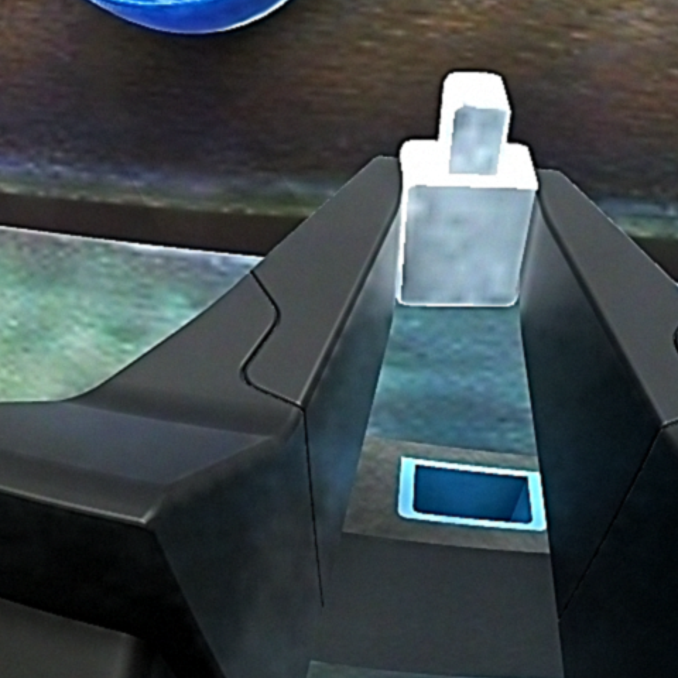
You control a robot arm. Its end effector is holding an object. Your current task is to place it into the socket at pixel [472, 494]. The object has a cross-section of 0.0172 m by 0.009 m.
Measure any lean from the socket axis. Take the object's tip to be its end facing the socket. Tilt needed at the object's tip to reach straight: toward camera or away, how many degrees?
Toward, 11°

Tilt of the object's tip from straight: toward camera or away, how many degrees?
Away, 11°

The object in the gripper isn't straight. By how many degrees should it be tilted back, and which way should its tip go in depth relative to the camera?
11°, tip toward the camera

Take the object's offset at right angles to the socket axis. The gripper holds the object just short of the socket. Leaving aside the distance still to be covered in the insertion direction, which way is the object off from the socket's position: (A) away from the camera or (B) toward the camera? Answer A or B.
A

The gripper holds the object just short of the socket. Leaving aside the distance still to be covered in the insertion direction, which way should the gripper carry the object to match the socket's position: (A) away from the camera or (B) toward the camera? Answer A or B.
B

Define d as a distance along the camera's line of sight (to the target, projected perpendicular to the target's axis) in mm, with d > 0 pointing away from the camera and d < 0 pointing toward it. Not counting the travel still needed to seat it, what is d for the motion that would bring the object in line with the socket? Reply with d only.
-11

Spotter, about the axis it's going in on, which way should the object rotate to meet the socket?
Clockwise

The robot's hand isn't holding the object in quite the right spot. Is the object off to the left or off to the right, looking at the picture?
It's off to the left.

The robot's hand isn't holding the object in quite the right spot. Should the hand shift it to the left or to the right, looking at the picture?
It should shift it to the right.

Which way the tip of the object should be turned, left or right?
It should be turned to the left.

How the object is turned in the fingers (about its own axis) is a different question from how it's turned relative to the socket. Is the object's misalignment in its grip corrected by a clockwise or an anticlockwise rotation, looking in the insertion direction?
Clockwise

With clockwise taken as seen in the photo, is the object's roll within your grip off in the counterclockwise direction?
Yes
